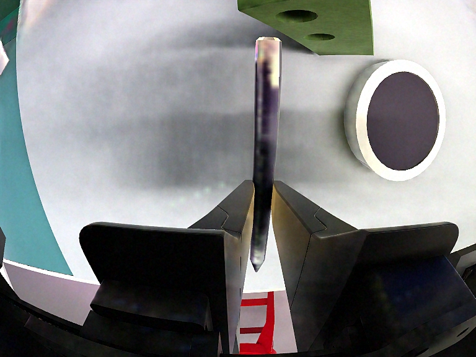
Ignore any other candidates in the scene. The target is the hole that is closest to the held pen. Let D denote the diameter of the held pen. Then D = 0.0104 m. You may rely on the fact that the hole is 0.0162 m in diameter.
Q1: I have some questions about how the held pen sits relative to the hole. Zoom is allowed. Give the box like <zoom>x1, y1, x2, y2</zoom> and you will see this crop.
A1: <zoom>200, 0, 380, 180</zoom>
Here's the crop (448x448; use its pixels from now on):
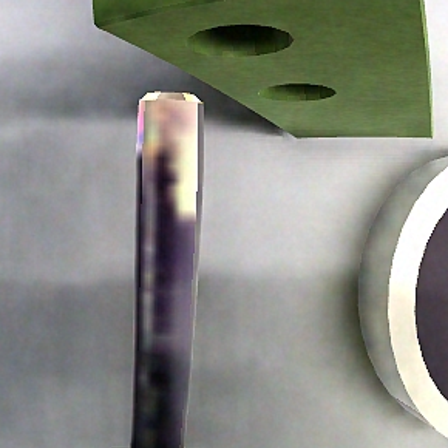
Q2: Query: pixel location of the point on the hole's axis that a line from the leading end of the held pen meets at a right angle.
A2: (244, 93)
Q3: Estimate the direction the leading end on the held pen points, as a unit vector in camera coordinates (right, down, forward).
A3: [0.00, -0.88, -0.47]
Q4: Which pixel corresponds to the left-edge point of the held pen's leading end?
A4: (138, 94)
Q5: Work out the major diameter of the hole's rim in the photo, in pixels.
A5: 108 px
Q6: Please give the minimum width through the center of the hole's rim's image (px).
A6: 32 px
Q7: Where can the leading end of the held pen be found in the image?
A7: (171, 94)
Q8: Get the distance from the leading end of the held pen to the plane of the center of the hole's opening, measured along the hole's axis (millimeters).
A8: 8.4 mm
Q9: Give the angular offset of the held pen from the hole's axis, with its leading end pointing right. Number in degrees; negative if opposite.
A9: 6
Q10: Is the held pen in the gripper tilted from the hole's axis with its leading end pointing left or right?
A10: right
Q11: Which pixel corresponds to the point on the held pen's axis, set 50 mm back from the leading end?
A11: (159, 401)
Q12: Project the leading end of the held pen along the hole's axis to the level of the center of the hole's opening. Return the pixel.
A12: (166, 43)
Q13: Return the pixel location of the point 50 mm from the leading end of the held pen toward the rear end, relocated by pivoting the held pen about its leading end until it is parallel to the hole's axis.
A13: (187, 416)
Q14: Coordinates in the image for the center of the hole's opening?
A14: (239, 41)
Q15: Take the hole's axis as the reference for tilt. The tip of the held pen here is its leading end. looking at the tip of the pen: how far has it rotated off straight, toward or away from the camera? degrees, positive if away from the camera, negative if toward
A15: -7°
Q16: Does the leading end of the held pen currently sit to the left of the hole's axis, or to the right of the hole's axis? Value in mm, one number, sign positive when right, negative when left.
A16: -10.8
